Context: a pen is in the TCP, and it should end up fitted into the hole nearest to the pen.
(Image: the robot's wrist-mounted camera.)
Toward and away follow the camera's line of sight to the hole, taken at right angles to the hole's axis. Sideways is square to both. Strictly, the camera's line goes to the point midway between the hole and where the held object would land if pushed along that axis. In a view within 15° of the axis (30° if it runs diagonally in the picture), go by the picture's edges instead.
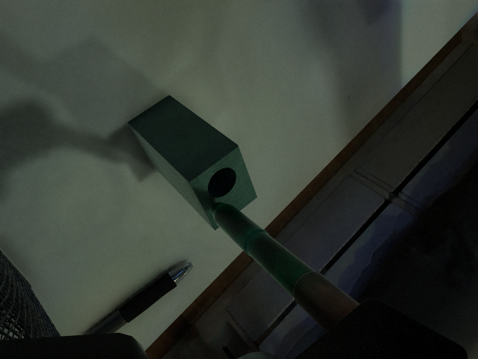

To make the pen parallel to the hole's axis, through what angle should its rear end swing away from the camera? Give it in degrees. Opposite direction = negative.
22
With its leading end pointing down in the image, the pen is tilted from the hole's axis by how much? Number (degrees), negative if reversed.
2
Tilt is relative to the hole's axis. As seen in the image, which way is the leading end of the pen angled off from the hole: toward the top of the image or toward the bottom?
bottom
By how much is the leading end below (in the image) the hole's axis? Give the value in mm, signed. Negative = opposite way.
9.5
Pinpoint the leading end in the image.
(214, 206)
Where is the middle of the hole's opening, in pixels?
(222, 182)
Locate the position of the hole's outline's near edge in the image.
(213, 174)
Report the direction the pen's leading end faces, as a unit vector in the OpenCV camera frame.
[-0.40, -0.24, 0.89]
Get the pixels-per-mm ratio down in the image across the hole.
2.4
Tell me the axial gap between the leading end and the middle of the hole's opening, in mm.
1.5 mm
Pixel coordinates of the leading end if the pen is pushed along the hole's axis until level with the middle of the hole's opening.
(212, 204)
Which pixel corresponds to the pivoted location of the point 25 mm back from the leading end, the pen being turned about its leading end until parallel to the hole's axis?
(249, 240)
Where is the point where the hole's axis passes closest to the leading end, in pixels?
(224, 184)
